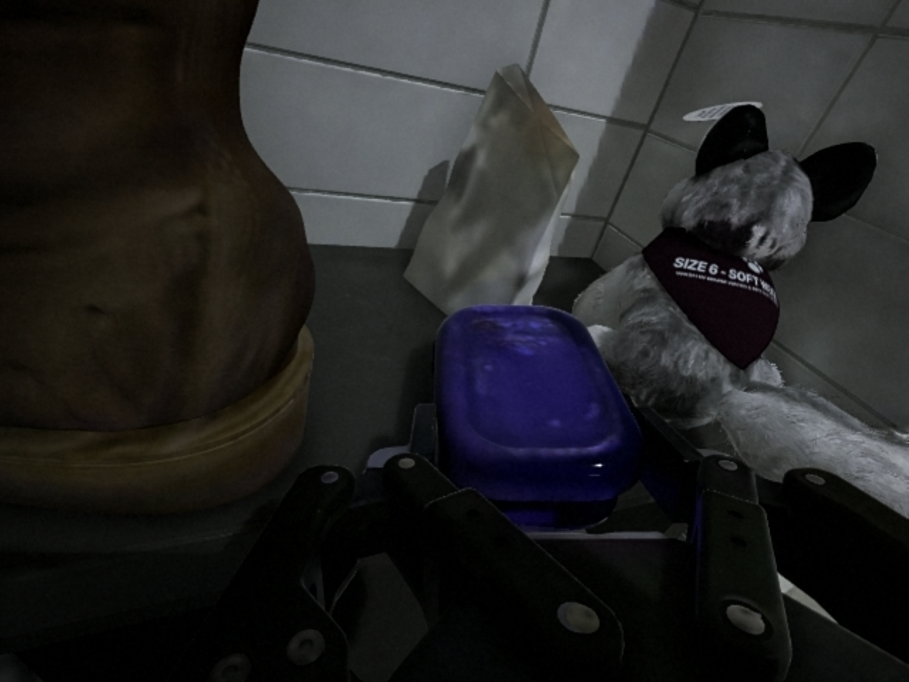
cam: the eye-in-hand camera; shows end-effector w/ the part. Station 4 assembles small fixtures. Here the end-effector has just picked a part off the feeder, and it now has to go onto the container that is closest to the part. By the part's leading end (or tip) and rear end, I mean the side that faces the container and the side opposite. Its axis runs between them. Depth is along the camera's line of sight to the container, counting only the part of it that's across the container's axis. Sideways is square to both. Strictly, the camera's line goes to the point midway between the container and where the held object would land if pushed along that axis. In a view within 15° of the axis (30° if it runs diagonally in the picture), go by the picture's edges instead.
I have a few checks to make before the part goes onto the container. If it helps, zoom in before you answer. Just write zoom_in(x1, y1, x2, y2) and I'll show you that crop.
zoom_in(290, 200, 710, 620)
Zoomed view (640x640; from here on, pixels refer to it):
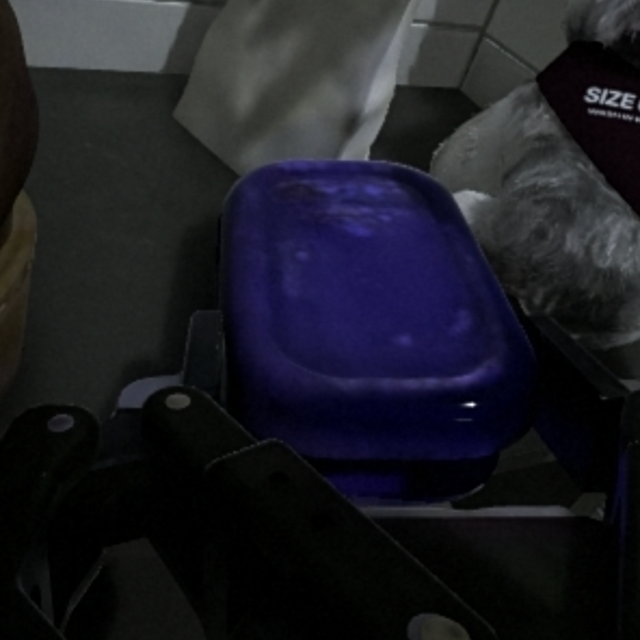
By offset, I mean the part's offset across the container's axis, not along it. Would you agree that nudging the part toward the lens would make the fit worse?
Yes
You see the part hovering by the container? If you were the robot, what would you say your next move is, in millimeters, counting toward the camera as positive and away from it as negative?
-4.8 mm
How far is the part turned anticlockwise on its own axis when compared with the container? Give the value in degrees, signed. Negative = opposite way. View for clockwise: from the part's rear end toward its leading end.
-1
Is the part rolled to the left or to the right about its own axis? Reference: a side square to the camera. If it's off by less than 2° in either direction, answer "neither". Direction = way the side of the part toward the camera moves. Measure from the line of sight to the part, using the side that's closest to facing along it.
right
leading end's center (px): (355, 284)
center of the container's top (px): (342, 312)
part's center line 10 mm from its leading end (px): (359, 253)
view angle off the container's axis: 50°
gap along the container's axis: 14.8 mm
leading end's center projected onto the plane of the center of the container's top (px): (338, 323)
